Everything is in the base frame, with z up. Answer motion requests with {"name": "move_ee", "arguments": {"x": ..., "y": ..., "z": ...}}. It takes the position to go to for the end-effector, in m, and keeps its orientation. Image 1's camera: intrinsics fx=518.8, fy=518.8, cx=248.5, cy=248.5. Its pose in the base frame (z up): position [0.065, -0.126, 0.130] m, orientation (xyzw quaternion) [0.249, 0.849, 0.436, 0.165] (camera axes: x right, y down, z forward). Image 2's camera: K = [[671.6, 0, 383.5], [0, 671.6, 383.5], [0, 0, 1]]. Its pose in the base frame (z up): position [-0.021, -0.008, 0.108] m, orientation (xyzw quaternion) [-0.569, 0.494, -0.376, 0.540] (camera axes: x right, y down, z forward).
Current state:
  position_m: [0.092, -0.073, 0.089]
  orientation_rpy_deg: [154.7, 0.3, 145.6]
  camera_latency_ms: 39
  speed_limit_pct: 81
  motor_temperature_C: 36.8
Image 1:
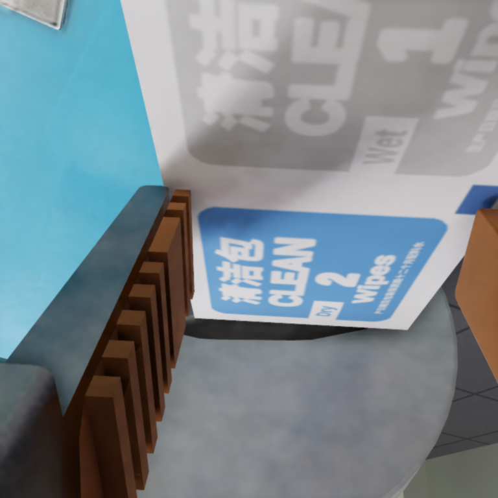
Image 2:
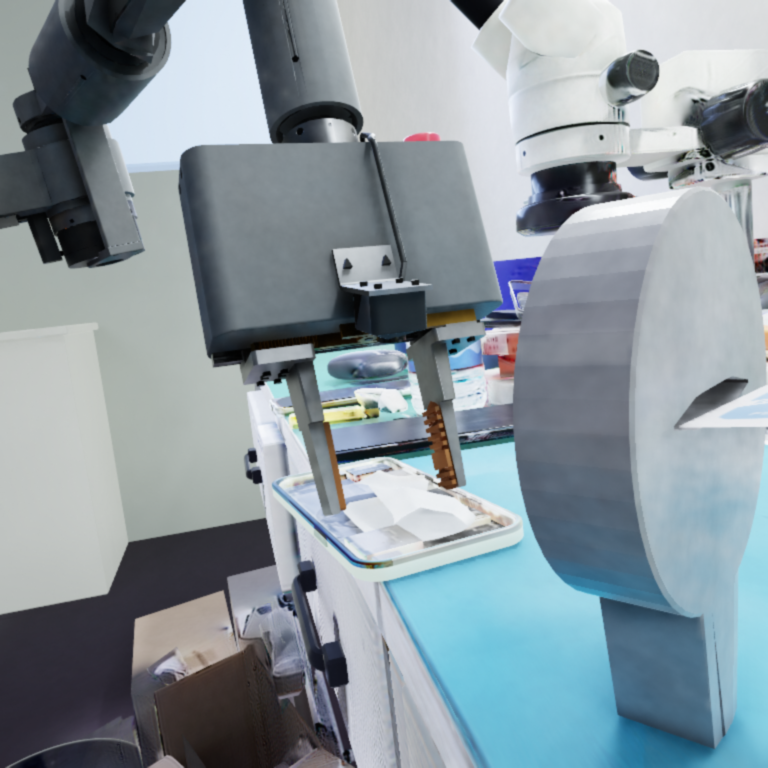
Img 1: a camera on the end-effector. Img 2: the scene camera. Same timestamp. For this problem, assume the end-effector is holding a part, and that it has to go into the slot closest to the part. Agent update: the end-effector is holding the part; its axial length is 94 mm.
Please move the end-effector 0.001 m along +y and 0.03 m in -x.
{"name": "move_ee", "arguments": {"x": 0.062, "y": -0.072, "z": 0.089}}

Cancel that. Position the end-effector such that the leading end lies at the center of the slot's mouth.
{"name": "move_ee", "arguments": {"x": 0.104, "y": -0.073, "z": 0.087}}

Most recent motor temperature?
36.8 C
